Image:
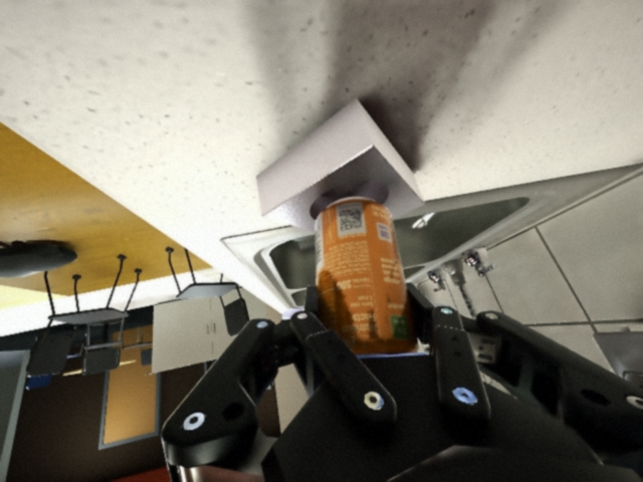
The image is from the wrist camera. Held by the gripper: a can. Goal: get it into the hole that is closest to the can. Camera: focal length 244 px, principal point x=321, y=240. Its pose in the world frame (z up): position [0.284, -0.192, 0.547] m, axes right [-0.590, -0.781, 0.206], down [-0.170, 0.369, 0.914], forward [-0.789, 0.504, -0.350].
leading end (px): x=351, y=215
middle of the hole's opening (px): x=349, y=205
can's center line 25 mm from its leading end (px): x=355, y=244
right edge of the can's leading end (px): x=383, y=209
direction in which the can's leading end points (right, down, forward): [-0.03, -0.87, 0.48]
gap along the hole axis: 7 mm
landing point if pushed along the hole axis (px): x=349, y=207
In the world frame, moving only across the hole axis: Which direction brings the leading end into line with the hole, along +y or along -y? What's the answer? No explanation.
-y
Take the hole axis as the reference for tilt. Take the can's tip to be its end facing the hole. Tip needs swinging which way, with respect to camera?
Toward the camera.
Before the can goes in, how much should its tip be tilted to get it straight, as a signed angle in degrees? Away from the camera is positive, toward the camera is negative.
-10°
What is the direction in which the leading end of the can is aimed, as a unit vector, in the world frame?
[-0.21, -0.05, -0.98]
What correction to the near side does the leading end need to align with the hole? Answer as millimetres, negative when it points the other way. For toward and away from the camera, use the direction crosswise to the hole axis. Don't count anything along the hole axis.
4
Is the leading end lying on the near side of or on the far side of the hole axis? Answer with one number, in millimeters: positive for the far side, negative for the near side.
4
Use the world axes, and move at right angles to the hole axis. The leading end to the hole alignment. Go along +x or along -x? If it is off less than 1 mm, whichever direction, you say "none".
+x
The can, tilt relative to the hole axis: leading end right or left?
right
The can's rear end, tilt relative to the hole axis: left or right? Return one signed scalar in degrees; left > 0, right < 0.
8
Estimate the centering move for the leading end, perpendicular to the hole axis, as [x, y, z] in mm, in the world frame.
[4.1, -1.9, 0.0]
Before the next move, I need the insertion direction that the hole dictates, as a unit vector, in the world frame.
[0.00, 0.00, -1.00]
